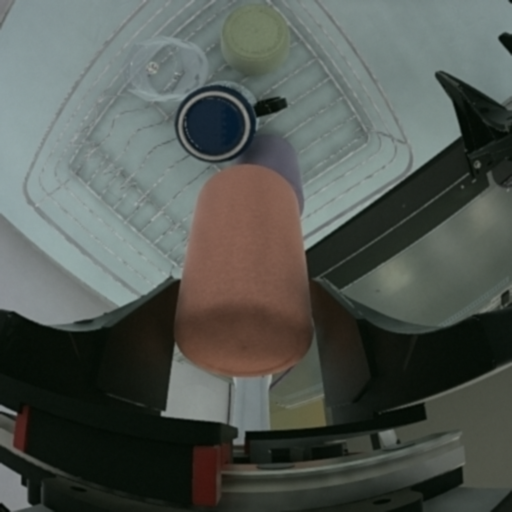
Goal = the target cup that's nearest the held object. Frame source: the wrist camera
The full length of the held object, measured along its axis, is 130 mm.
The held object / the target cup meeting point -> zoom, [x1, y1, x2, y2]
[110, 60, 420, 370]
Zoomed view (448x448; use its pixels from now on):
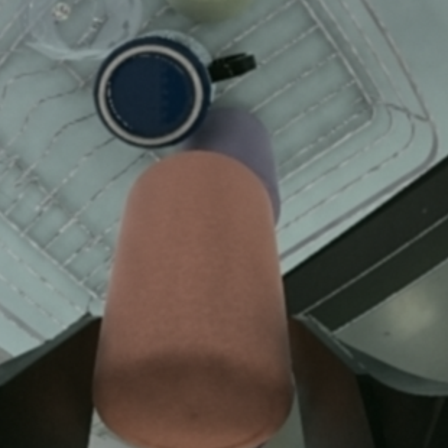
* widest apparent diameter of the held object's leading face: 149 px
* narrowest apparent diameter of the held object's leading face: 131 px
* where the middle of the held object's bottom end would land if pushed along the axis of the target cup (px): (199, 206)
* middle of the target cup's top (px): (234, 213)

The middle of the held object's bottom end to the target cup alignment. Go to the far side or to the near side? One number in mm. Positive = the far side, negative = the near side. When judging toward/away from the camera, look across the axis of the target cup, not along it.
6.1
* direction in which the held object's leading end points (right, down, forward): [-0.01, -0.60, 0.80]
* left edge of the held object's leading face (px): (124, 225)

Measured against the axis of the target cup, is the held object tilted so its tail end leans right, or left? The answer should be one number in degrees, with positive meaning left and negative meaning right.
-1

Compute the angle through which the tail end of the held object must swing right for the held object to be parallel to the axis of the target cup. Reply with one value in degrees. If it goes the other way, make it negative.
-1
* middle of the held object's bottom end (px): (198, 222)

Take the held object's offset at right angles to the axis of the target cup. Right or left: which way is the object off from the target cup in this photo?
It's off to the left.

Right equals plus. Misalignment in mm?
-22.1 mm
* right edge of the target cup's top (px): (280, 213)
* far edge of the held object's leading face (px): (201, 282)
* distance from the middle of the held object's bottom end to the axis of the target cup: 22.9 mm
